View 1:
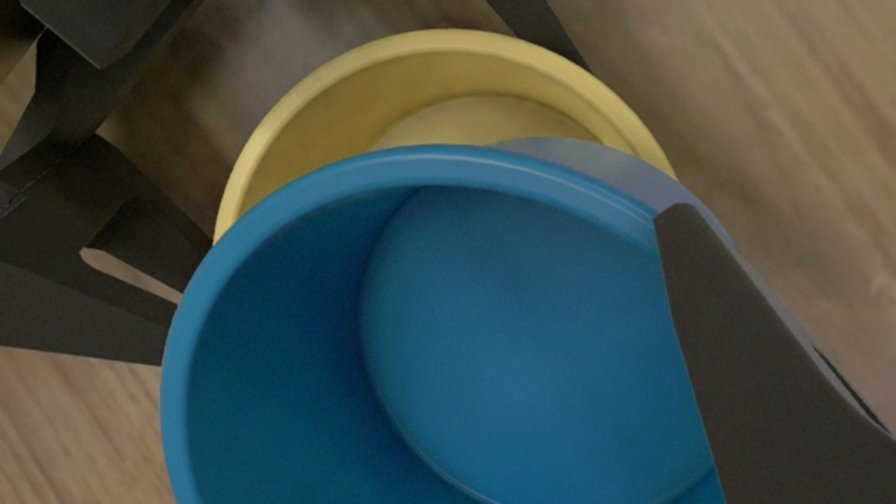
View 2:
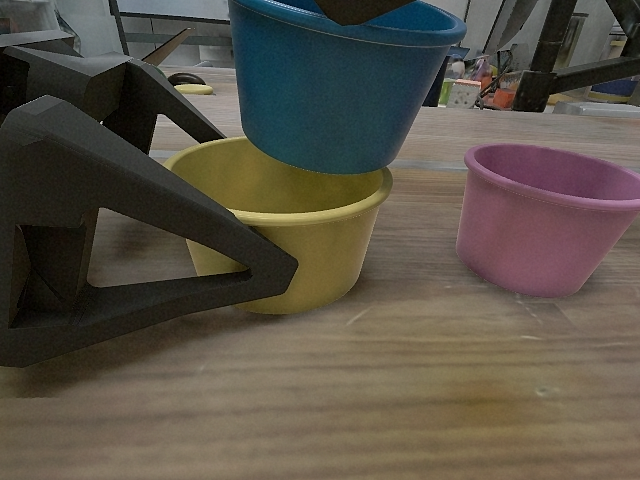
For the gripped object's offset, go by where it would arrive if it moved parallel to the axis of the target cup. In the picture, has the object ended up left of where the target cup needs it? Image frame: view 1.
No
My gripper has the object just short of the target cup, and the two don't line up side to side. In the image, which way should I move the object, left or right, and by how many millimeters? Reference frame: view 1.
Left, 21.0 mm
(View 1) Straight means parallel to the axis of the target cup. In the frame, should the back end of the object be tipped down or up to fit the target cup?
up
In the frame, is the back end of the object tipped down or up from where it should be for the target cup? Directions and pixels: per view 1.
down
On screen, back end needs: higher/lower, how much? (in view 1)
Higher, 11.3°
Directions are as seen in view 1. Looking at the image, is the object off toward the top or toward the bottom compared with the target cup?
It's off toward the bottom of the image.
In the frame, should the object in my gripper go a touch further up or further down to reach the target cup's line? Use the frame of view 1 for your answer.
up
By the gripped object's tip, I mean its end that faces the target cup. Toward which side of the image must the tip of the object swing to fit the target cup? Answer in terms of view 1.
Left
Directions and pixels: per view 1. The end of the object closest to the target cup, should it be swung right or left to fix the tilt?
It should be swung left.
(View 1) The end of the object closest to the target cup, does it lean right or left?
It leans right.
